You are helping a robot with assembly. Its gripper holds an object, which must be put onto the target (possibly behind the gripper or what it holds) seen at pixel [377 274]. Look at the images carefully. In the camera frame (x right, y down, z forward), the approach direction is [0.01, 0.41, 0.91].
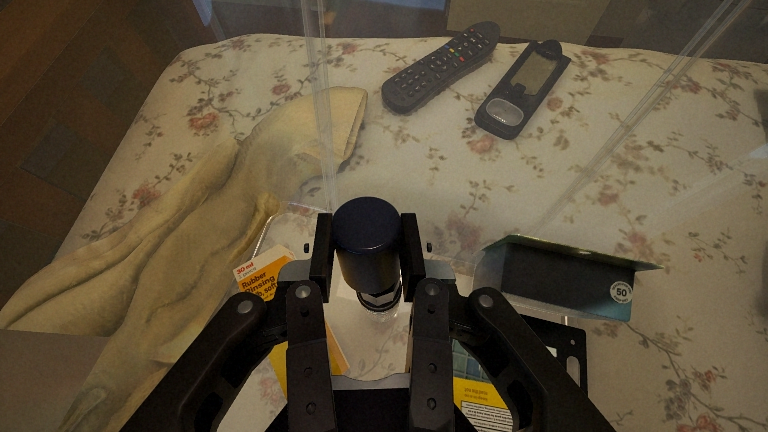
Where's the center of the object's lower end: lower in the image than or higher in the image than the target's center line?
higher

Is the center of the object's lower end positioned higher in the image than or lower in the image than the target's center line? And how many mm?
2 mm higher

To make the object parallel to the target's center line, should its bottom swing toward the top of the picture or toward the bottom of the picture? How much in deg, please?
13° up

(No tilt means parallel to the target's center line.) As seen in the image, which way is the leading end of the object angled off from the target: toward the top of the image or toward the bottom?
bottom
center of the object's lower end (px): (371, 266)
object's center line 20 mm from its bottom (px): (368, 248)
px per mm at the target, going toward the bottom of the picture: 1.6
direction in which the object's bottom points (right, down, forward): [0.03, 0.61, 0.79]
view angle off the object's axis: 29°

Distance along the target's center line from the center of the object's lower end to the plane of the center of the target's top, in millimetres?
Can't tell exactly from nearly end-on: about 1 to 21 mm. A look from the side would help.
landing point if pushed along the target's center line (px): (372, 271)
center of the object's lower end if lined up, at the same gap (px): (376, 269)
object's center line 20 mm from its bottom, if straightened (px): (369, 256)
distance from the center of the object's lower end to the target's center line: 4 mm
